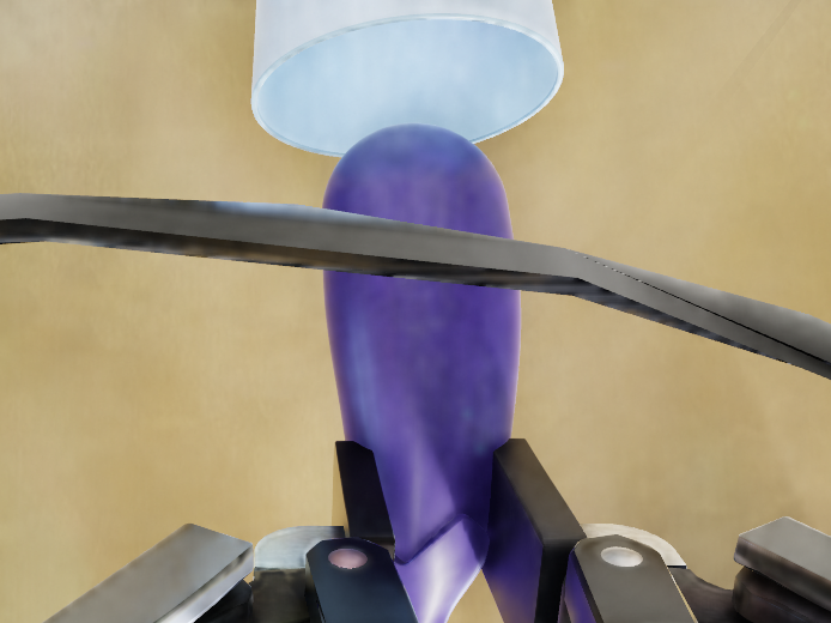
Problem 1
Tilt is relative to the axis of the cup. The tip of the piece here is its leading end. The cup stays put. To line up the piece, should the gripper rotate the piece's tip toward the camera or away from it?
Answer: Rotate the tip 5° away from the camera.
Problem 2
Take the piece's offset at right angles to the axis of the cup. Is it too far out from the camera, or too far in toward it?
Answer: Too far out from the camera, 7.0 mm.
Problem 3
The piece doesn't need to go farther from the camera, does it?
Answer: No, it doesn't.
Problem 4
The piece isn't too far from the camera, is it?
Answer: Yes, it is.
